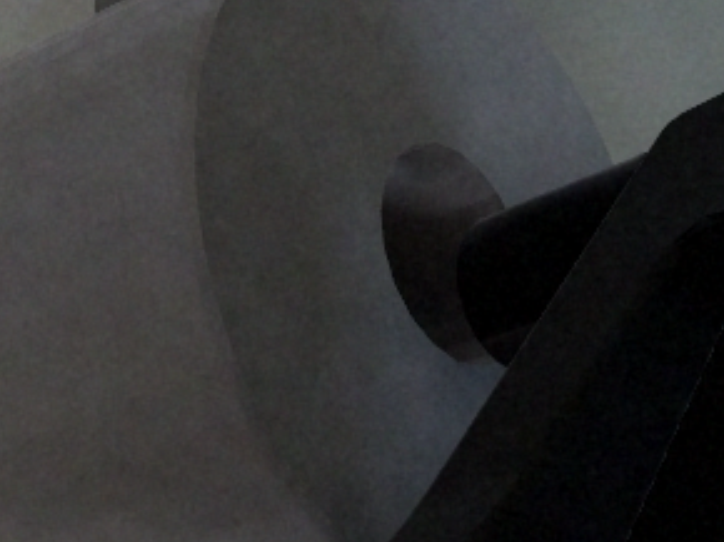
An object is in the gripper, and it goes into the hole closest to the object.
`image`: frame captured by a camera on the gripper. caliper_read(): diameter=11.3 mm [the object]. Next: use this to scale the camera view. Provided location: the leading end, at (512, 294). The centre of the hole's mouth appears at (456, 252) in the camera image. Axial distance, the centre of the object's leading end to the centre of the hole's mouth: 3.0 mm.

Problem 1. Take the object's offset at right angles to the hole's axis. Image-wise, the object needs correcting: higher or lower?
Higher
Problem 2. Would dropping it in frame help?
No
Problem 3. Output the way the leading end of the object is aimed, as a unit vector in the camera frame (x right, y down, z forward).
[-0.78, 0.36, 0.51]
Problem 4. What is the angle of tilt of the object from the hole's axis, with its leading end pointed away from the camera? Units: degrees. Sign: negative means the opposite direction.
4
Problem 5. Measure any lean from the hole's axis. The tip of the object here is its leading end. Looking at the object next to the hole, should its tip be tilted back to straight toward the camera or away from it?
Its tip should be tilted back toward the camera.
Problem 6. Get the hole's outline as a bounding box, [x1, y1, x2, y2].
[381, 142, 526, 366]
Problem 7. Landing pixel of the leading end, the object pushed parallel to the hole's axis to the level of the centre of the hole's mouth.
(478, 306)
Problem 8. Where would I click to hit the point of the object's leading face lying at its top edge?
(484, 217)
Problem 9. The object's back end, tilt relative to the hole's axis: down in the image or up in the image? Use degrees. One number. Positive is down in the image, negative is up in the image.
-1
